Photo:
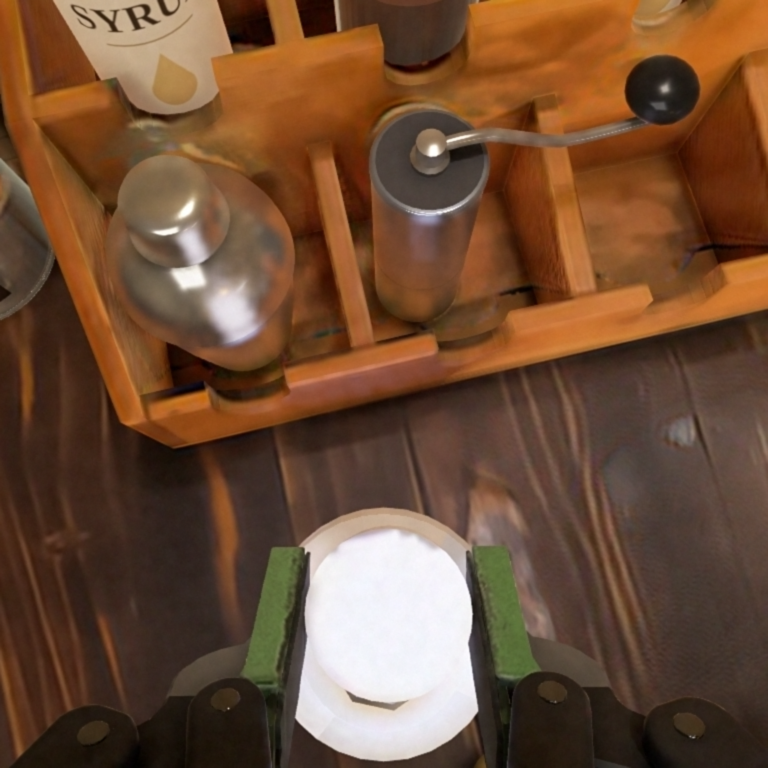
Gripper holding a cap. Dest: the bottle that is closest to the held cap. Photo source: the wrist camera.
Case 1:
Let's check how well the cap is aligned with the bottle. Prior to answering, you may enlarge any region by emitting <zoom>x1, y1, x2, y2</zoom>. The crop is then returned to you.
<zoom>280, 410, 610, 740</zoom>
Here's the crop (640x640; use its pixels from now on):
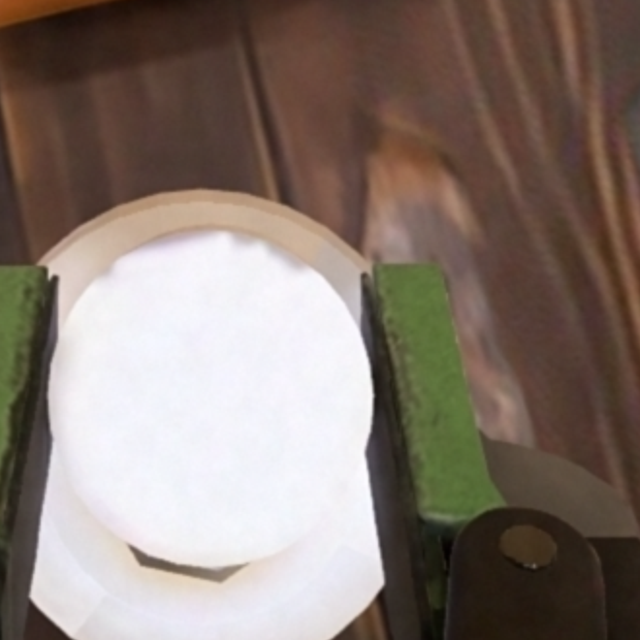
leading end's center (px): (212, 370)
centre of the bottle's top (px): (199, 470)
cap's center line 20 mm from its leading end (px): (209, 397)
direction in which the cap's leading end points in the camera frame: [0.03, 0.16, 0.99]
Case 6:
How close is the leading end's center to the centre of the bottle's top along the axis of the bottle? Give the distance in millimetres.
Unclear from nearly end-on: about 14 to 35 mm. A look from the side would settle it.
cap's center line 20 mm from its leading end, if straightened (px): (213, 382)
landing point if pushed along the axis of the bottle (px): (212, 358)
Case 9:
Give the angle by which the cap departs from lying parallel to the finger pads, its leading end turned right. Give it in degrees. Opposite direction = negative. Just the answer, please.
1
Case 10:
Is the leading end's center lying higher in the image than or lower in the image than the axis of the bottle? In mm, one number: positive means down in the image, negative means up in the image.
-14
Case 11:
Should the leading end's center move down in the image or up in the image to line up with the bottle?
down
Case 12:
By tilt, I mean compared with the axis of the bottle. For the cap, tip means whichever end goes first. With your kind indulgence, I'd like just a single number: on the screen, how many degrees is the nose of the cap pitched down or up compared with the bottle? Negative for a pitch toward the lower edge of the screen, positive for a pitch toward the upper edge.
+4°
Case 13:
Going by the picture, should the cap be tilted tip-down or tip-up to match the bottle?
tip-down
